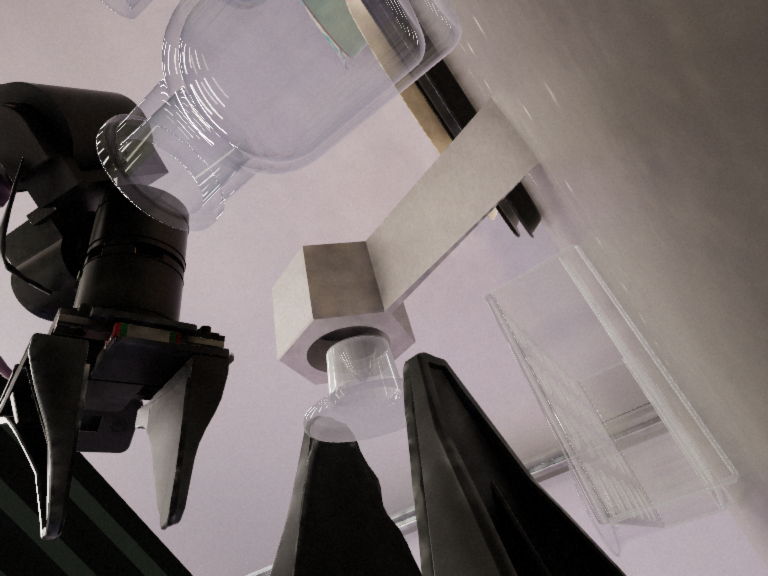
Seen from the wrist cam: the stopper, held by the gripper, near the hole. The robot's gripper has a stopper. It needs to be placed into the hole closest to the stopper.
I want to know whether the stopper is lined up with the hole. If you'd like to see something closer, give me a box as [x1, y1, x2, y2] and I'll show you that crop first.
[260, 260, 440, 440]
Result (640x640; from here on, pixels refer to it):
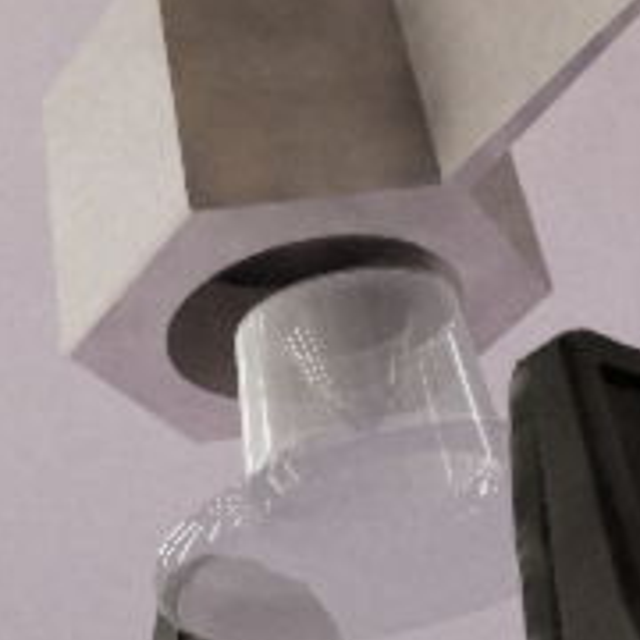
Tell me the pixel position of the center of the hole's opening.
(317, 324)
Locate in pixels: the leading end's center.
(347, 322)
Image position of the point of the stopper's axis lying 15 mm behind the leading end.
(380, 481)
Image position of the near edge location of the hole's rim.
(299, 240)
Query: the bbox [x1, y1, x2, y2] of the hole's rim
[166, 234, 463, 402]
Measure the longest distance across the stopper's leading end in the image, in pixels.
227
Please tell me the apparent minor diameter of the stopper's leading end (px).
102
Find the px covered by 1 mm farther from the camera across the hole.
5.7
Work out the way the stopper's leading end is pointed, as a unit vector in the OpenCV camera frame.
[-0.22, -0.80, 0.55]
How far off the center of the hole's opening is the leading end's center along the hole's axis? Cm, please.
0.31 cm
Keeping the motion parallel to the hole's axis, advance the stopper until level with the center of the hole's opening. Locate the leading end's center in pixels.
(341, 294)
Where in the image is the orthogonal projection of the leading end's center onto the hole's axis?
(322, 352)
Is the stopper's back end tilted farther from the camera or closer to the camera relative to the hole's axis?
Farther
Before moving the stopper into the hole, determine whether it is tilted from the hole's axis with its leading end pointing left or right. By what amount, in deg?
0.0 deg
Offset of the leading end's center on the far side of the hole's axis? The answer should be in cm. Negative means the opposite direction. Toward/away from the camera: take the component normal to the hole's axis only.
-0.42
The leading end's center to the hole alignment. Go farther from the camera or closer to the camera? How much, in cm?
0.42 cm farther
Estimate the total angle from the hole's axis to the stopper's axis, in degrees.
4.8
